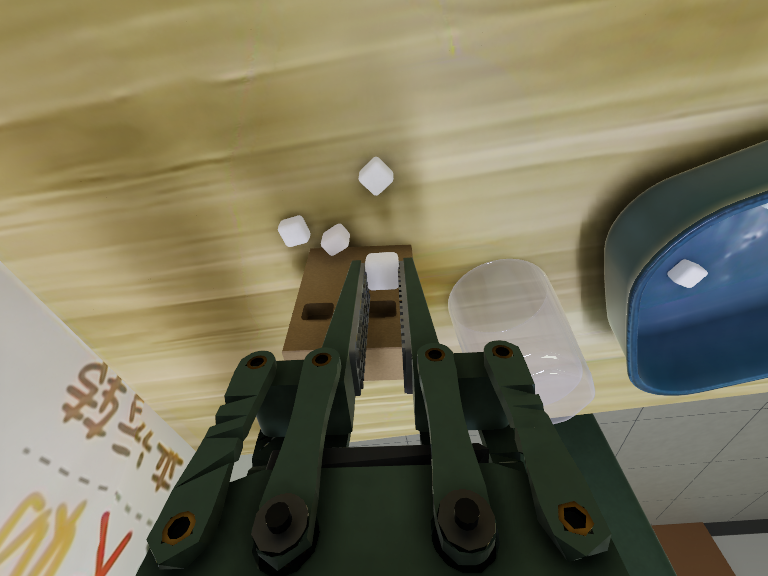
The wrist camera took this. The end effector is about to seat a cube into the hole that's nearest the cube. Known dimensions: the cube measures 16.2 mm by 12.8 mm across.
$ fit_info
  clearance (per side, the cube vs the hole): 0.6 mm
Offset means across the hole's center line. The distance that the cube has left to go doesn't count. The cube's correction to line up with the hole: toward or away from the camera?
Away

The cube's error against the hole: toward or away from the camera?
Toward

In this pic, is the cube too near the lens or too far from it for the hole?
Too near

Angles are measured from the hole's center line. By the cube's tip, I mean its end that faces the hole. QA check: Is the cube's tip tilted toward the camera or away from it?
The tip is tilted 9° toward the camera.

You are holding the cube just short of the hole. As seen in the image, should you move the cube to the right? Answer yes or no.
No

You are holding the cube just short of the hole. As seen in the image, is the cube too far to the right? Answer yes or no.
Yes

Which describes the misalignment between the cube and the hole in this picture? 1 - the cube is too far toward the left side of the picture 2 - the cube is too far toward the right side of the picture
2
